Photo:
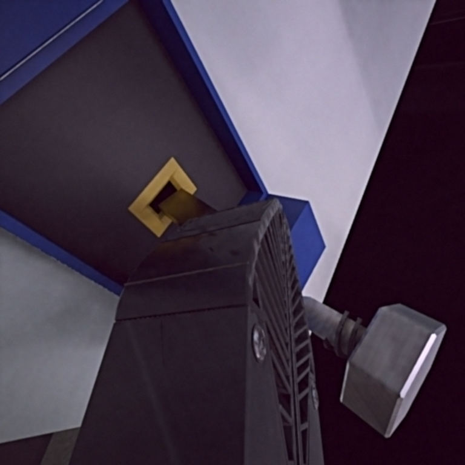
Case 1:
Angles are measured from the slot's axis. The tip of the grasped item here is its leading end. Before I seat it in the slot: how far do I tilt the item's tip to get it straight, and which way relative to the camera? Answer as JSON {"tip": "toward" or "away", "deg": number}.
{"tip": "toward", "deg": 4}

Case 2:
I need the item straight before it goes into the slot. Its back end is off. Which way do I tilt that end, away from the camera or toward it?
Away from the camera.

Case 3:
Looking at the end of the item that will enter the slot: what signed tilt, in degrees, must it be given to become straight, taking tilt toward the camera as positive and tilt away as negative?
4°

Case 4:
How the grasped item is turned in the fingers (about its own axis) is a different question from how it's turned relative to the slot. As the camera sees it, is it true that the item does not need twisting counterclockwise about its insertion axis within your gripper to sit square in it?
No

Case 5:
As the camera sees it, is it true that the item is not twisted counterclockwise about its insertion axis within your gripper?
Yes

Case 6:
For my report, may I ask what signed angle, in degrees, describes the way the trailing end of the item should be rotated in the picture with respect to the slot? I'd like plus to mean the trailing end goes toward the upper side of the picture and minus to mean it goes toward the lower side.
+11°

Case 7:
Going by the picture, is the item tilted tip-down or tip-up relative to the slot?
tip-up

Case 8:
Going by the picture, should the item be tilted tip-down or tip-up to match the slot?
tip-down

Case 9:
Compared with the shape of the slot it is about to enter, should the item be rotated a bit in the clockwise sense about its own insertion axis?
No

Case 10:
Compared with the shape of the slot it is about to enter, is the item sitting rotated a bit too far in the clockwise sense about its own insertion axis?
Yes

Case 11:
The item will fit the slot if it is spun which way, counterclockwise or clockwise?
counterclockwise

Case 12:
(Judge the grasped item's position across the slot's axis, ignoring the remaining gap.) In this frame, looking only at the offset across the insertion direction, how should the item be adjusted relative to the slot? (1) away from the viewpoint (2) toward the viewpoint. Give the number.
2

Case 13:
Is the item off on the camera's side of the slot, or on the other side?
the other side

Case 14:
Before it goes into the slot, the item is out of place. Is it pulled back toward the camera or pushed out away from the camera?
Pushed out
